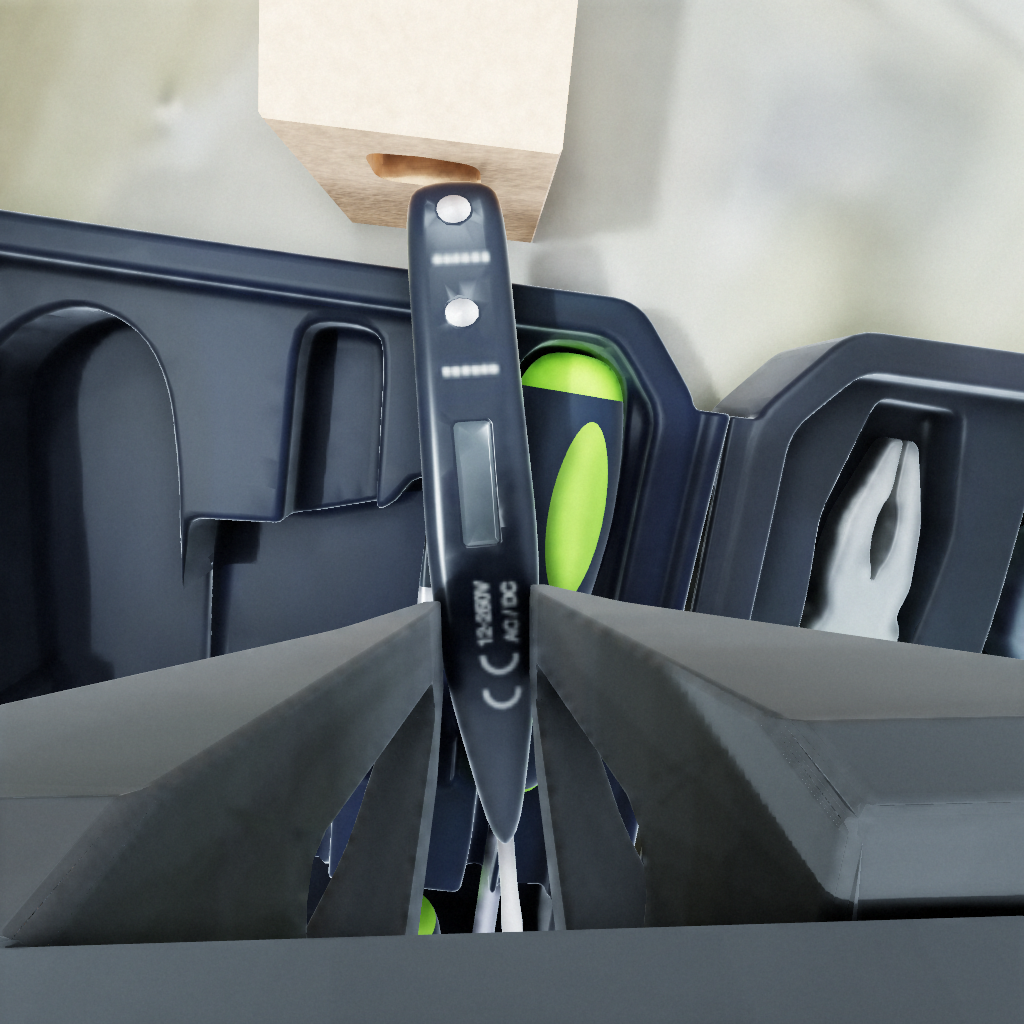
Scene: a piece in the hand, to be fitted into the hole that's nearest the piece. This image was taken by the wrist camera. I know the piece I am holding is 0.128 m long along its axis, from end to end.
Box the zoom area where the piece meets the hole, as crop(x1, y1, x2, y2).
crop(180, 70, 750, 640)
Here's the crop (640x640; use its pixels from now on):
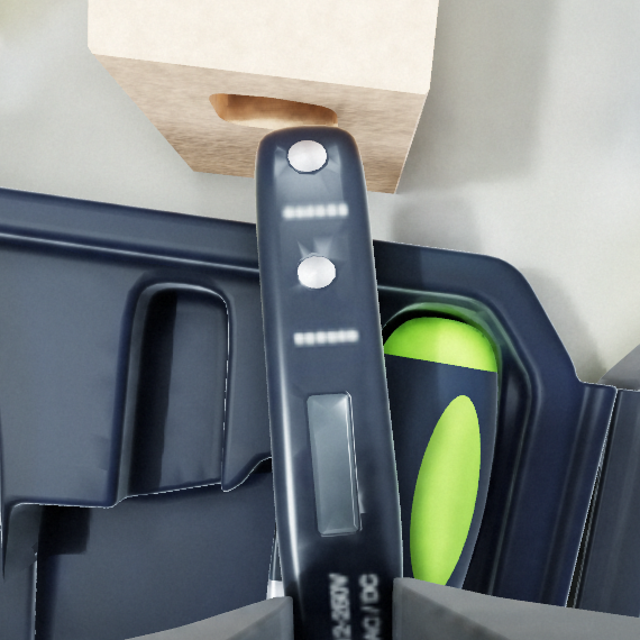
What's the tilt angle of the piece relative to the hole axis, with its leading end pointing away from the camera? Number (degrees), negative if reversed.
8
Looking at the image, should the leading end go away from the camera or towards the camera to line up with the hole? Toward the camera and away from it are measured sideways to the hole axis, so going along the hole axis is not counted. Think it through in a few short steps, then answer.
Leading end at (306, 133), hole at (275, 114)
Gap along the axis ≈ 3.1 mm
Pushed straight in, it lands at (308, 108)
Its miss has a component of 11.0 px towards the camera
Scale that way ≈ 2.37 px/mm
Offset = 11.0 / 2.37 = 4.6 mm
Final answer: Away
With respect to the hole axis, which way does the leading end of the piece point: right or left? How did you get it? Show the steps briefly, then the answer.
Leading end at (306, 133)
50 mm back along its center line: (336, 496)
If it were straight, that would be at (281, 490)
The difference has a component of 52.9 px right
At about 6.78 px/mm, that's 52.9 / 6.78 = 7.8 mm
Its tail end leans asin(7.8 / 50) = 9° that way, so its leading end points left
Final answer: Left
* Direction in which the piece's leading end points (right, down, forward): [-0.08, -0.99, -0.10]
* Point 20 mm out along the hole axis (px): (266, 262)
